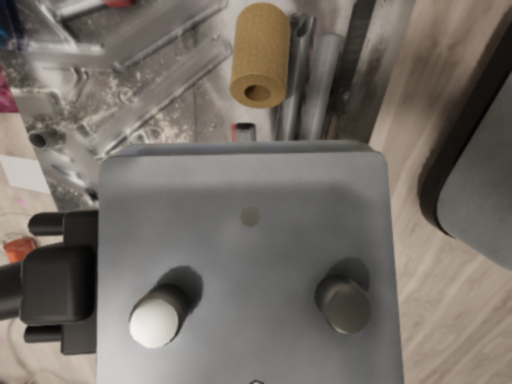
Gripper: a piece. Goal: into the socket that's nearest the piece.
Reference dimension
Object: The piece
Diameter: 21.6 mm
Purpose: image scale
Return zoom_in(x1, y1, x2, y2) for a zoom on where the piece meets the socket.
zoom_in(200, 40, 300, 140)
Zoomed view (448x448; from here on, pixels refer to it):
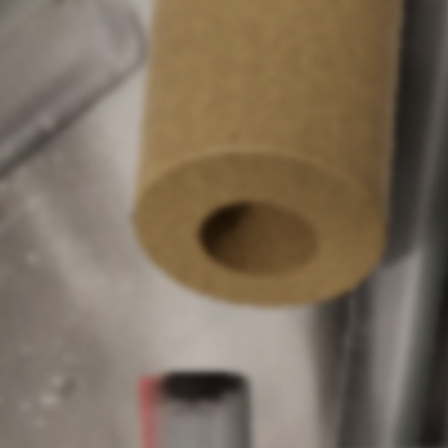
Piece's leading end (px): (193, 381)
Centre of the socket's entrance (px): (258, 241)
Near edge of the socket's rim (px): (263, 202)
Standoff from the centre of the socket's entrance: 0.028 m
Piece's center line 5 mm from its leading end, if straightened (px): (191, 407)
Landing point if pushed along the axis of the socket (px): (206, 241)
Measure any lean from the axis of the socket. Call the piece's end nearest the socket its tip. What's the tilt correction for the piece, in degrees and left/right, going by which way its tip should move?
7° right
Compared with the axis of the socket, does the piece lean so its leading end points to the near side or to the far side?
Near side
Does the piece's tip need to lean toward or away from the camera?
It needs to lean away from the camera.
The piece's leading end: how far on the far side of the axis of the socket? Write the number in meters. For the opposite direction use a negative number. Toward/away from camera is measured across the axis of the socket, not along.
+0.002
